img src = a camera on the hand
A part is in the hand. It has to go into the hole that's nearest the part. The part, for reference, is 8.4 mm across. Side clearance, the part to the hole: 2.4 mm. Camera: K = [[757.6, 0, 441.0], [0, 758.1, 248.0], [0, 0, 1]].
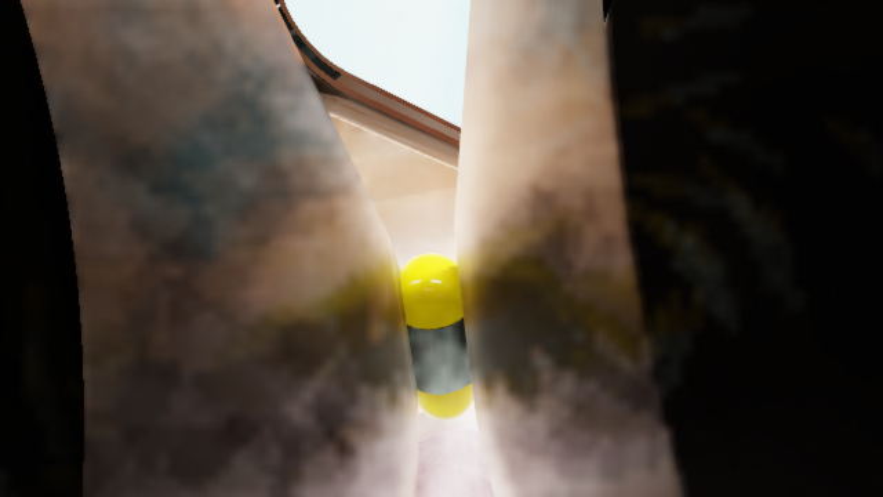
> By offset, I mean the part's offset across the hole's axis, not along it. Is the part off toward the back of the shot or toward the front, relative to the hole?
Toward the back

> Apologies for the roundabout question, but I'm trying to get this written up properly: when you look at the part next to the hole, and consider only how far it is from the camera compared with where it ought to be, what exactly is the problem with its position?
It's too far from the camera
